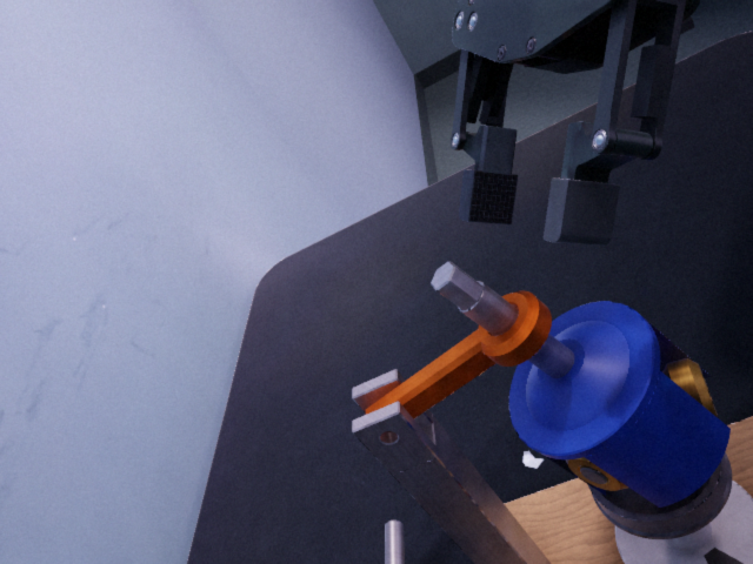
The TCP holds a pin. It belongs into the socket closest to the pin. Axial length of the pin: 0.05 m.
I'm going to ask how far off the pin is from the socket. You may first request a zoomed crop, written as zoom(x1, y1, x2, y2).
zoom(340, 374, 530, 564)
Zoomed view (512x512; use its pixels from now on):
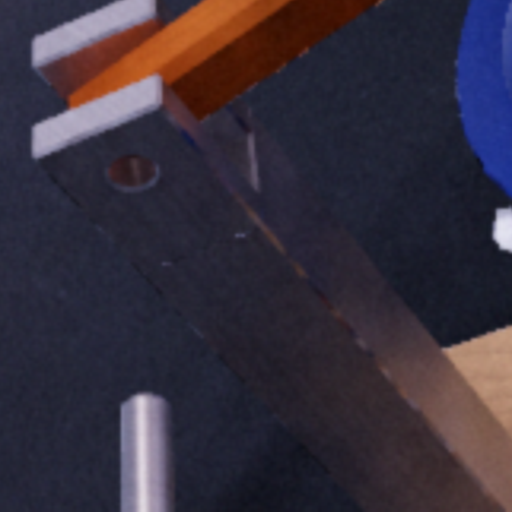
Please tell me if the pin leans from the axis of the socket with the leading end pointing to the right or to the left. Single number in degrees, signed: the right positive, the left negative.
+1.7
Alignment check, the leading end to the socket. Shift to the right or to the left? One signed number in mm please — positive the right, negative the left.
-0.4
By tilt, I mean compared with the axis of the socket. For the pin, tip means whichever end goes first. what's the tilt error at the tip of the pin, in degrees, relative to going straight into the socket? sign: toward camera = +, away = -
+5.3°
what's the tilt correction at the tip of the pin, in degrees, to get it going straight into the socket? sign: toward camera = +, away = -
-5.3°
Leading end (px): (146, 401)
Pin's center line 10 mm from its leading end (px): (147, 483)
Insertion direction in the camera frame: [-0.02, -0.60, 0.80]
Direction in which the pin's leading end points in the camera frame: [0.01, -0.67, 0.74]
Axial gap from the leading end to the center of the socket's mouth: 35.1 mm
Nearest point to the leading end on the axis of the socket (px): (142, 404)
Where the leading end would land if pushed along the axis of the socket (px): (135, 169)
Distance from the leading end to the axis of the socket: 0.8 mm
